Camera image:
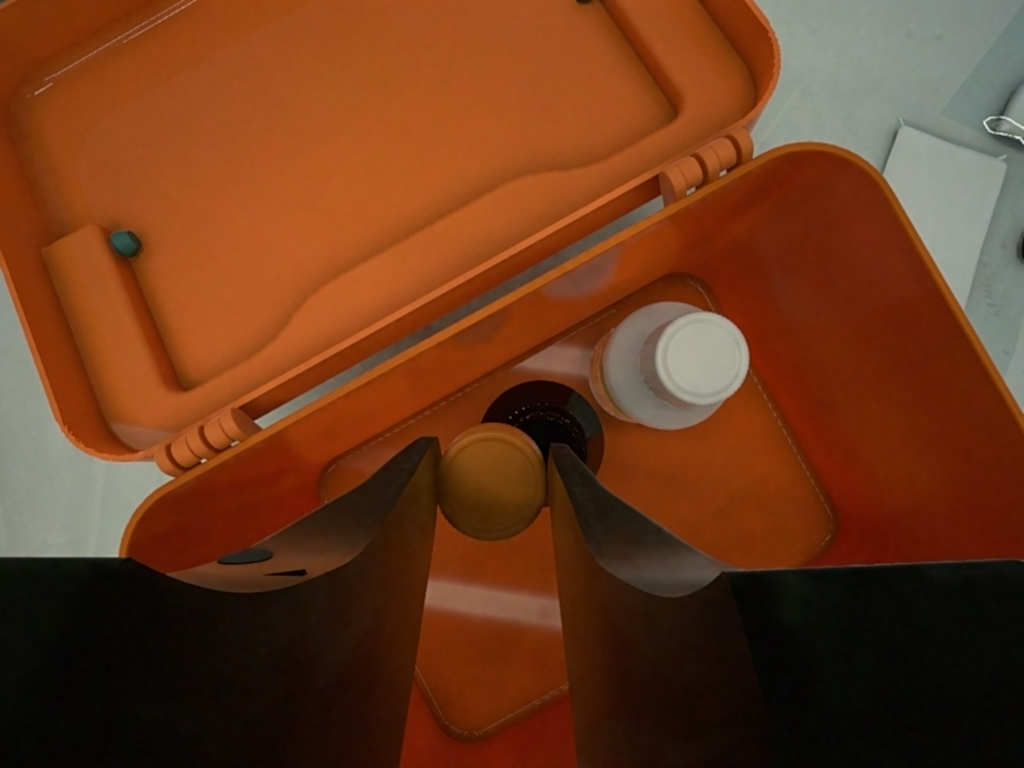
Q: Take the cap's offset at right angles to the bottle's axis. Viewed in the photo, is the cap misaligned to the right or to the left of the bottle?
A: Left
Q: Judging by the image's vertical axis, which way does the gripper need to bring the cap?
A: Up
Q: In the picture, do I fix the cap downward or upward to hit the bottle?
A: Fix it upward in the picture.
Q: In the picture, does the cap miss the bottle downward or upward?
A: It misses downward in the picture.
